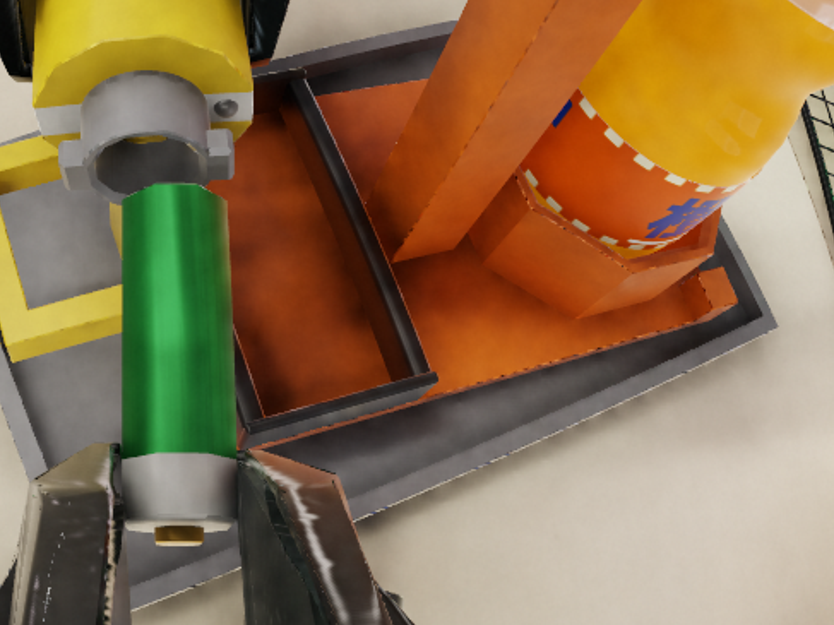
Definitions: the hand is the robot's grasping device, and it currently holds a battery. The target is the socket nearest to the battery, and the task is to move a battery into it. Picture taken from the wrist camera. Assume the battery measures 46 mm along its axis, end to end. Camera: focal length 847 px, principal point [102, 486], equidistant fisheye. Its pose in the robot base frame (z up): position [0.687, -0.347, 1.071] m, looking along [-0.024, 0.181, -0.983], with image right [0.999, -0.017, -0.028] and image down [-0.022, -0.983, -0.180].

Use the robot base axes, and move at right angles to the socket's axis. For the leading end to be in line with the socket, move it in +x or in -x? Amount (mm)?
3.0 mm -x

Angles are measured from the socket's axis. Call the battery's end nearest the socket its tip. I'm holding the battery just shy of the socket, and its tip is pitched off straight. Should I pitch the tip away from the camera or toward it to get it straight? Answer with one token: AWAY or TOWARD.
AWAY

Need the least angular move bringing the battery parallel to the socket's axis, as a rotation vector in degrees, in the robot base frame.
[-6, 0, 1]

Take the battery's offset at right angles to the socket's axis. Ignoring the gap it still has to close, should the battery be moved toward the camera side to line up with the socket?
No

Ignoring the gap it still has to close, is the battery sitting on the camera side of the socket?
Yes

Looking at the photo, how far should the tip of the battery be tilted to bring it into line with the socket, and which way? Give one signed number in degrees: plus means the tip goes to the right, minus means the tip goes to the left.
-2°

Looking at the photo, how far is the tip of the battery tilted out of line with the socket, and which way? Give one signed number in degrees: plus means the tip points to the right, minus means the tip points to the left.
2°

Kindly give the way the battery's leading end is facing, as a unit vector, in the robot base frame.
[0.02, 1.00, 0.02]
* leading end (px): [173, 204]
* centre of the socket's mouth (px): [147, 172]
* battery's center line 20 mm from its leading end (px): [176, 342]
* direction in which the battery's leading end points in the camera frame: [0.01, -0.99, 0.16]
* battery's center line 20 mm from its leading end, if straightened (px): [181, 335]
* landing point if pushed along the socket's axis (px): [169, 144]
